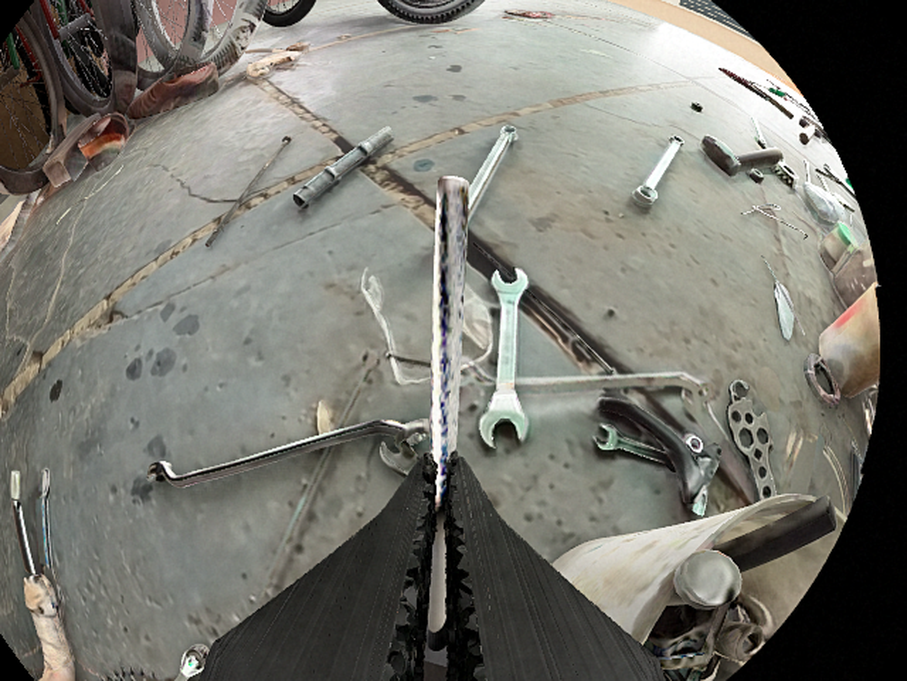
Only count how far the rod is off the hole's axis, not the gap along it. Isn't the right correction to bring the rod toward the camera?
No
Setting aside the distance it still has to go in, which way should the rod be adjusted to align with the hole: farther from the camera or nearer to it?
Farther
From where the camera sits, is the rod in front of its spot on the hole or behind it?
in front
